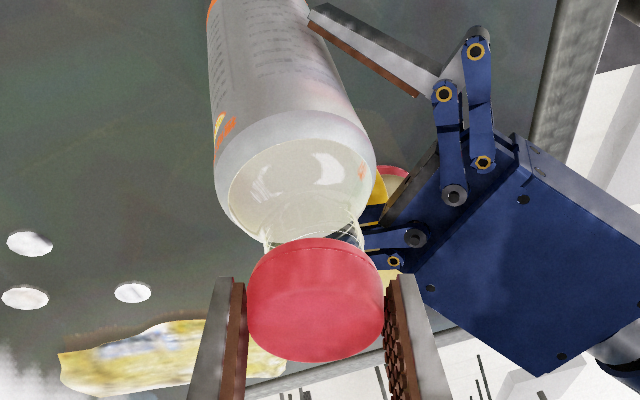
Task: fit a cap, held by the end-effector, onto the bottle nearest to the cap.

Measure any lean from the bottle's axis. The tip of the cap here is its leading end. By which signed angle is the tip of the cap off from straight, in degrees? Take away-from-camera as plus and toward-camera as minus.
+6°
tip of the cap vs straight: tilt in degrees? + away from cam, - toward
+6°
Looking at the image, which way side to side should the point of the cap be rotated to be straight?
Left
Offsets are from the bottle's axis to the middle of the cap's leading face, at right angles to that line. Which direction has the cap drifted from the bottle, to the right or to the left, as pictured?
It has drifted to the left.
